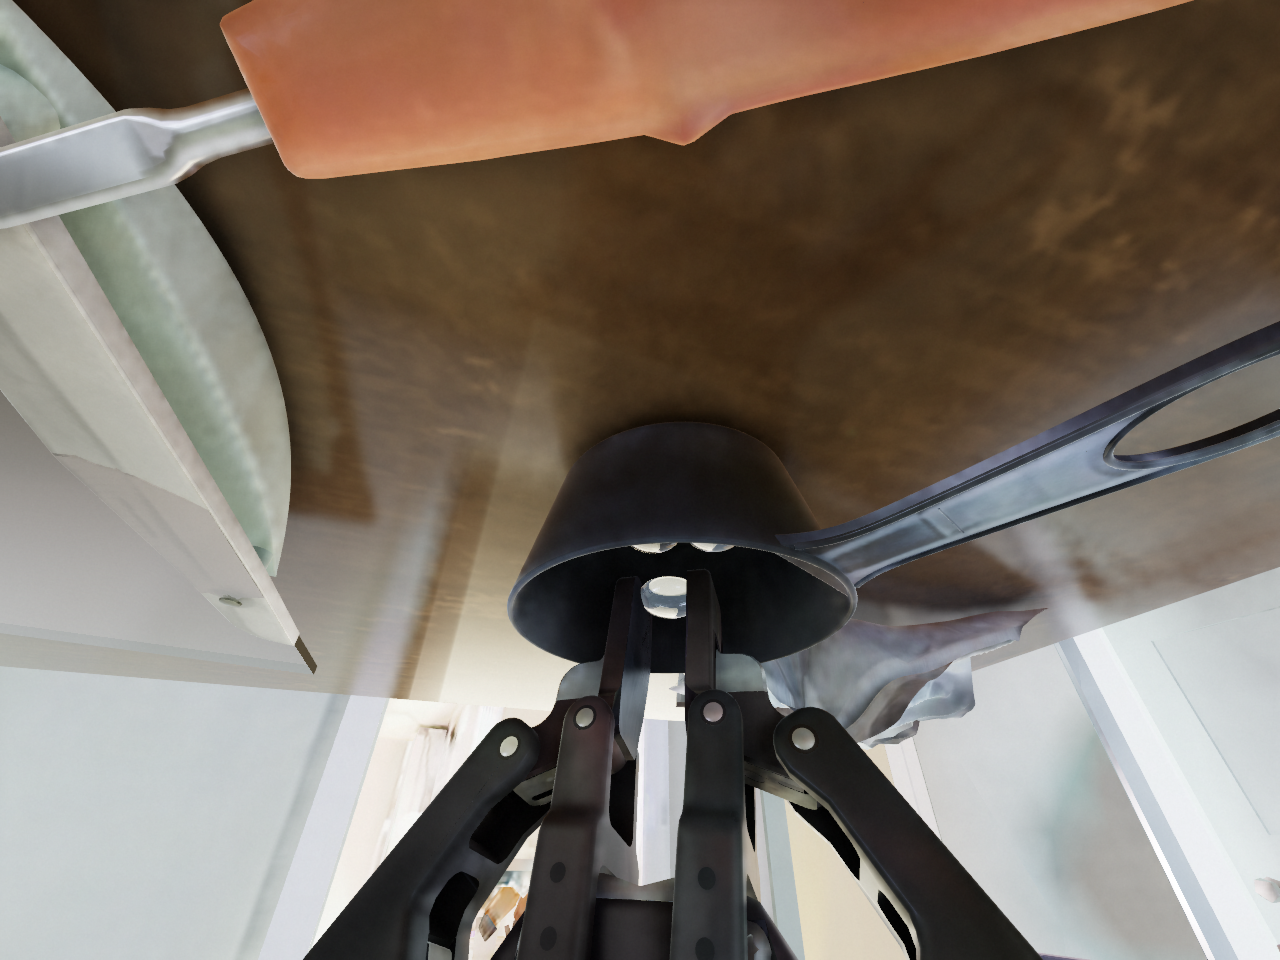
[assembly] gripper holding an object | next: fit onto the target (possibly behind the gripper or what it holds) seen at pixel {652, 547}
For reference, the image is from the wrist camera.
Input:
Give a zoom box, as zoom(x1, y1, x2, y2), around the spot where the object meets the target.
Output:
zoom(610, 520, 730, 640)
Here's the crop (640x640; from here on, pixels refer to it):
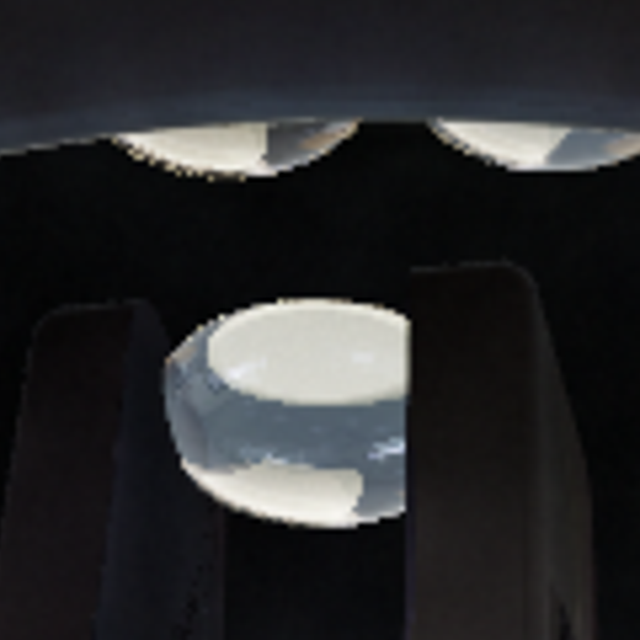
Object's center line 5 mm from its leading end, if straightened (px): [319, 436]
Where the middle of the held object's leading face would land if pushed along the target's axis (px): [314, 163]
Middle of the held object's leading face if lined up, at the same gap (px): [226, 339]
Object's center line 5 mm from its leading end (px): [318, 435]
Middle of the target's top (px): [227, 146]
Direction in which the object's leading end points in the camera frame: [0.04, -0.79, 0.62]
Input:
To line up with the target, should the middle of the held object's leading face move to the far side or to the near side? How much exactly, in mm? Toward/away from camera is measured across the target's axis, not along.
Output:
Near side, 2.1 mm
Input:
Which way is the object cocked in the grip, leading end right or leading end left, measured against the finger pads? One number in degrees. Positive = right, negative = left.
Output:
0
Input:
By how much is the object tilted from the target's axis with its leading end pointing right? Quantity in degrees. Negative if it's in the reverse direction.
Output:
1
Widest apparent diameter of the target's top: 186 px
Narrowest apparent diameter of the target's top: 91 px
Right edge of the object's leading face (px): [471, 358]
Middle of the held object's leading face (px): [318, 355]
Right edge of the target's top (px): [321, 146]
